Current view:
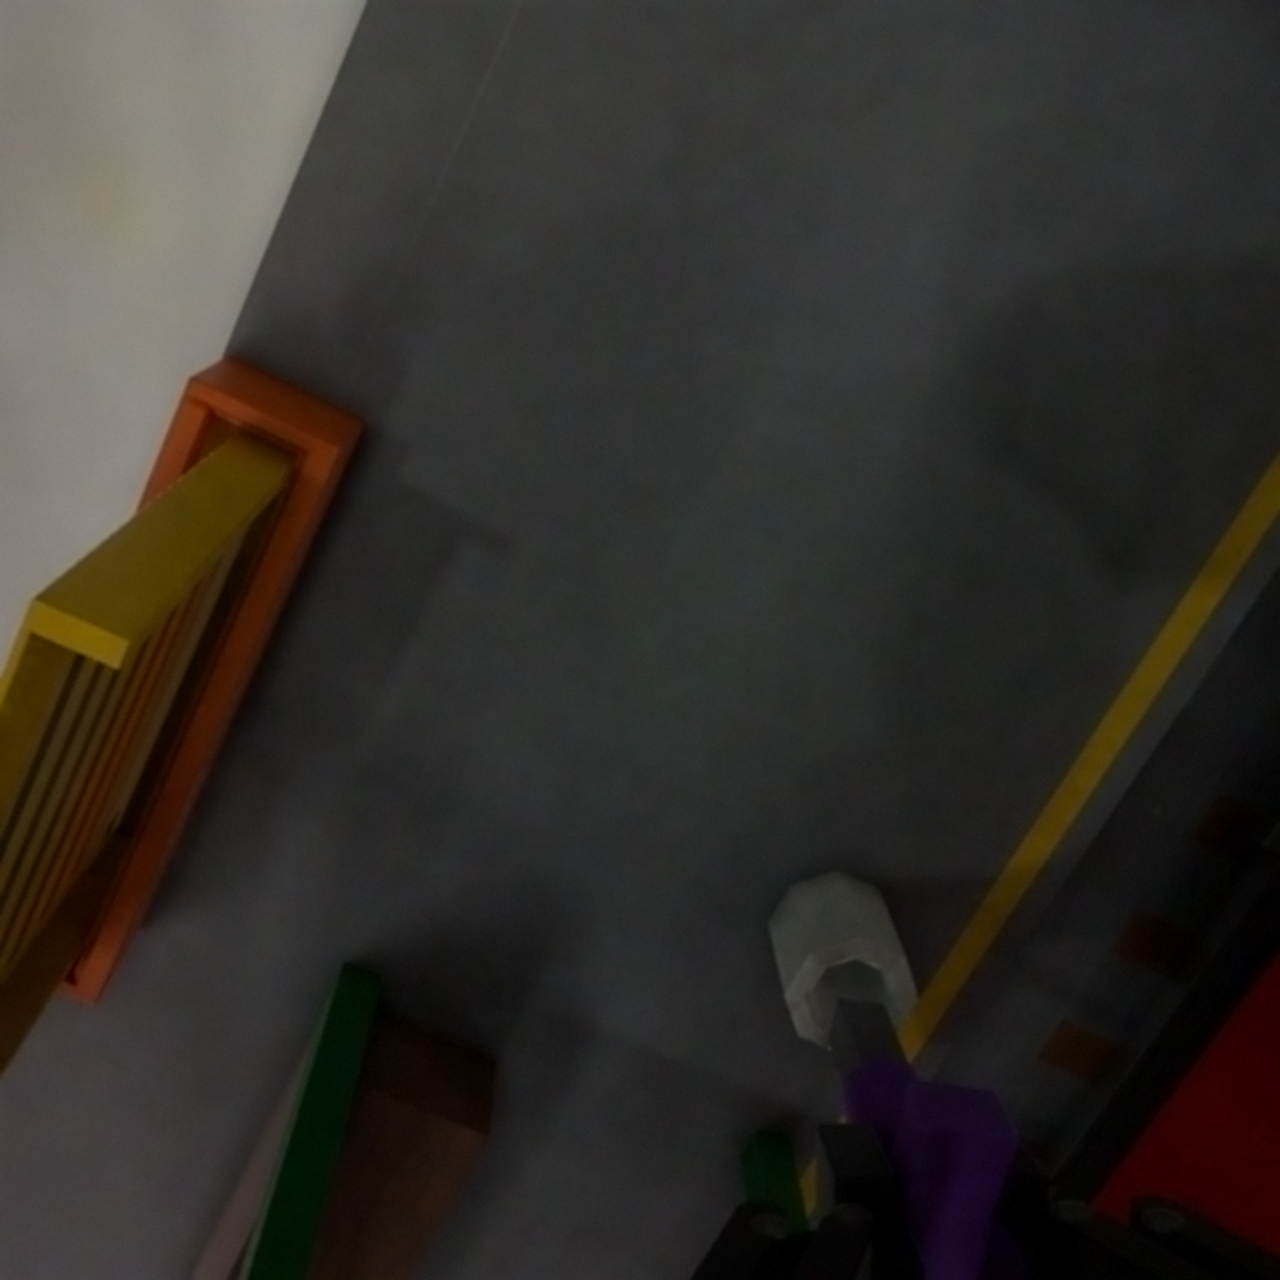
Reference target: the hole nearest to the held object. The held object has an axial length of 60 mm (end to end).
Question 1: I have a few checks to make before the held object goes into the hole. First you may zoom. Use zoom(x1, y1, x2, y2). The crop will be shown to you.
zoom(630, 830, 980, 1180)
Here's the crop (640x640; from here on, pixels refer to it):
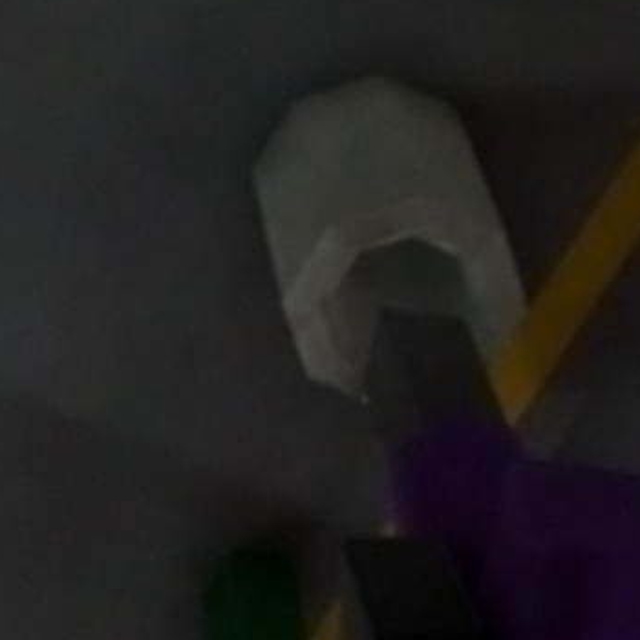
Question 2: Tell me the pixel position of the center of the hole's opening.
(406, 307)
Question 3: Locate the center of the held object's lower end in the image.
(408, 335)
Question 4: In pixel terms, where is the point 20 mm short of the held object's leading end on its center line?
(452, 455)
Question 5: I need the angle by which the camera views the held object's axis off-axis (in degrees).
30°
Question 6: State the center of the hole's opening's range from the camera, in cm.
25.2 cm
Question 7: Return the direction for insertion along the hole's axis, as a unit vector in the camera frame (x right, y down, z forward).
[-0.03, -0.33, 0.94]
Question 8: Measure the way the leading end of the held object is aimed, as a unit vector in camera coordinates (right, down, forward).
[-0.03, -0.23, 0.97]
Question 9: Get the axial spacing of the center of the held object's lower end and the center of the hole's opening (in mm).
10.8 mm
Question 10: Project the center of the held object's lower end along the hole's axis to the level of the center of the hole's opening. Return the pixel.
(387, 268)
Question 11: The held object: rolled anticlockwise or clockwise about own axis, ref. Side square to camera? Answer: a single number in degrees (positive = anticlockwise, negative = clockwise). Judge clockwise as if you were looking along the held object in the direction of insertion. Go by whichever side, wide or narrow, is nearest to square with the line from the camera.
-30
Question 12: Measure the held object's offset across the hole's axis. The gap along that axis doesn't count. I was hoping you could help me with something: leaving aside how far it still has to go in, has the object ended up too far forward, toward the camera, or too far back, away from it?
forward
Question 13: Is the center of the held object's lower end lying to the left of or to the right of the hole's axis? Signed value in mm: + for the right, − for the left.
-0.6
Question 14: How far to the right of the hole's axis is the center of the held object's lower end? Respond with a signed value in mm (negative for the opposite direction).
-0.6
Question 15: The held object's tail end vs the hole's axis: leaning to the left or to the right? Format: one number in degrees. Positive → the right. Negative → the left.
2
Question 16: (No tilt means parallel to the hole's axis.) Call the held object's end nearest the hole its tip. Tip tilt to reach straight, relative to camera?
6° toward the camera.
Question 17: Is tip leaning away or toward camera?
away
